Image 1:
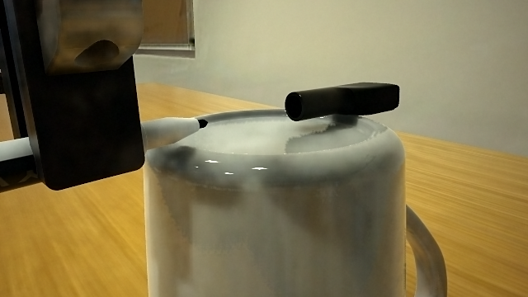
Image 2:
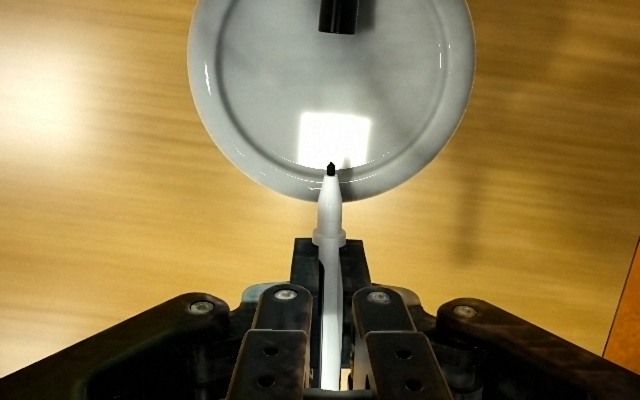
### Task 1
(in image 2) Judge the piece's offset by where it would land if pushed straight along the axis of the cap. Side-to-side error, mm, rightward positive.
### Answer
1.7 mm
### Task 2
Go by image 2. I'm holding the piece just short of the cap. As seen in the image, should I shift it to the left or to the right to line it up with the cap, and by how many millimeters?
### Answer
To the left, 1.7 mm
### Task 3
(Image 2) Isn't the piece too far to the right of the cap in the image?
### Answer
Yes
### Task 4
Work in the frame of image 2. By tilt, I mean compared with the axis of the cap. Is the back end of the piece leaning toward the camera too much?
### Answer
No
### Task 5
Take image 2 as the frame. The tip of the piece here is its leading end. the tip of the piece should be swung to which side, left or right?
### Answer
right
